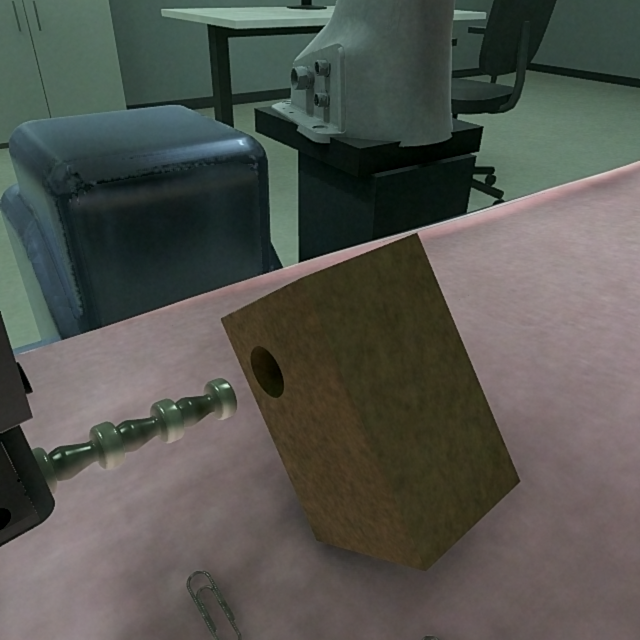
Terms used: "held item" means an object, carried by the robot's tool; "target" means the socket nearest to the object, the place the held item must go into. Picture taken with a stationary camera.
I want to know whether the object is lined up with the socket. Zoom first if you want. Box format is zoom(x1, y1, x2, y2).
zoom(60, 230, 320, 490)
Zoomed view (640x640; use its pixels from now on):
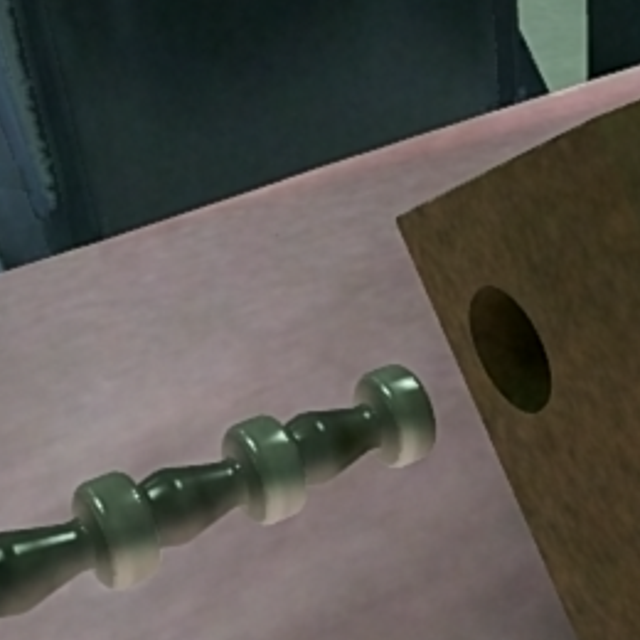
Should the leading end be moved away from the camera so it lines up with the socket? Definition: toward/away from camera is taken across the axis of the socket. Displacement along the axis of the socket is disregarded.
yes
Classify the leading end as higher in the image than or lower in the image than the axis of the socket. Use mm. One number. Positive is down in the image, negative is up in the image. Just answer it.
1.1
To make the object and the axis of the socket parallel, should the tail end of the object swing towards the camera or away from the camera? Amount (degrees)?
away, 3.3°
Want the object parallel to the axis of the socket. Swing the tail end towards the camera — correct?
no
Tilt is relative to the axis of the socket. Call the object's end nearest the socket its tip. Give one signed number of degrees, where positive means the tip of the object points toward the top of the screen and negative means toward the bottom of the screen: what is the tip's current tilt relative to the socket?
-4.3
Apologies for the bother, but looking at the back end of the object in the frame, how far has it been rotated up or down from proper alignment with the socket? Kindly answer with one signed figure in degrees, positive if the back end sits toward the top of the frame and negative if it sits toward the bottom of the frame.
+4.3°
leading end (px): (413, 407)
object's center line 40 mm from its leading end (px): (68, 547)
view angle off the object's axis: 64.6°
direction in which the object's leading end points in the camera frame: [0.75, -0.26, 0.60]
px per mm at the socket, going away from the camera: 3.6
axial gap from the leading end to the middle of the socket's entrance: 15.7 mm
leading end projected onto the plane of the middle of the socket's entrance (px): (520, 354)
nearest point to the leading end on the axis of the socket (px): (402, 403)
